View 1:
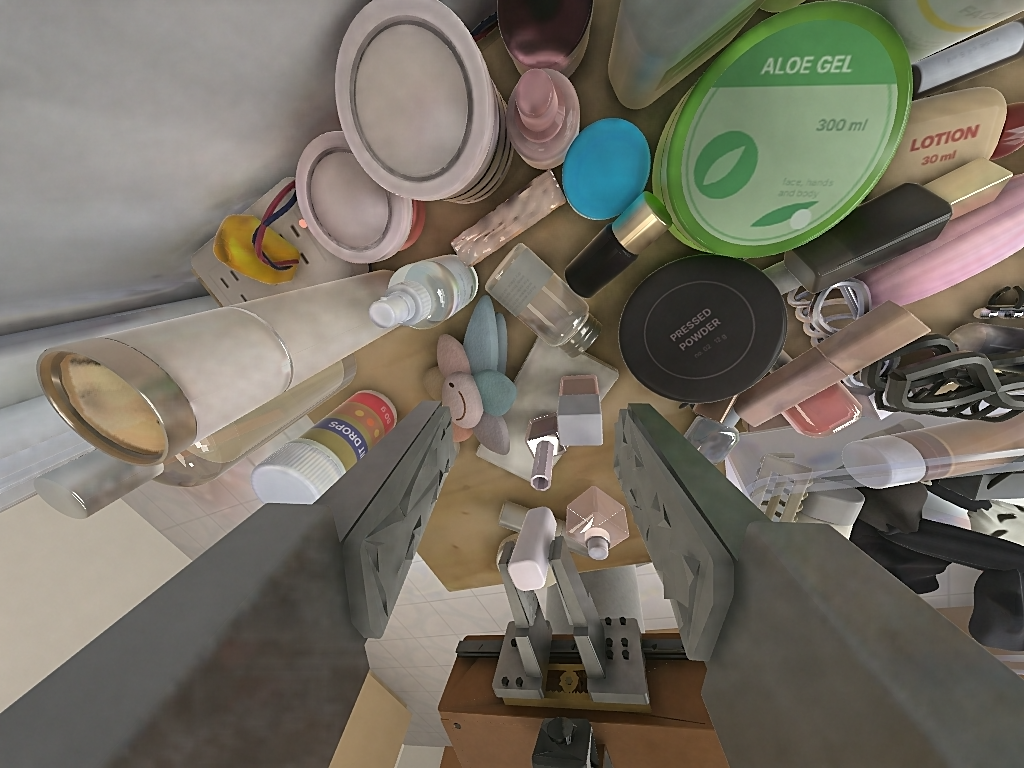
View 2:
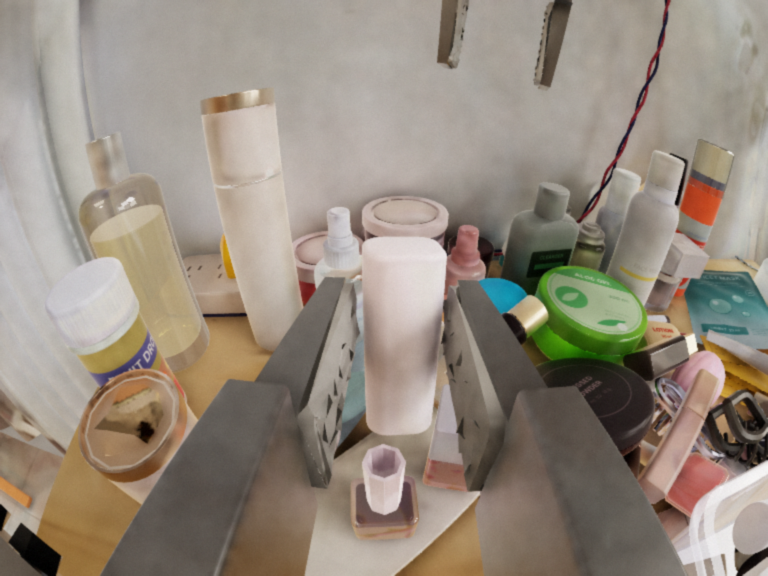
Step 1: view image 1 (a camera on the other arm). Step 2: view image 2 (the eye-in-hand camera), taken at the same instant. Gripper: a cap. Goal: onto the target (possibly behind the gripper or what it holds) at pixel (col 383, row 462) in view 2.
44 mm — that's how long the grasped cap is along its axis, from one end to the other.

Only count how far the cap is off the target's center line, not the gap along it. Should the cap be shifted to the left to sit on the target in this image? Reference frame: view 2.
Yes
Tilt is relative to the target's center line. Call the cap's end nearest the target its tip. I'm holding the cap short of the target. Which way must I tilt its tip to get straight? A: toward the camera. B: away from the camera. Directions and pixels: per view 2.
B
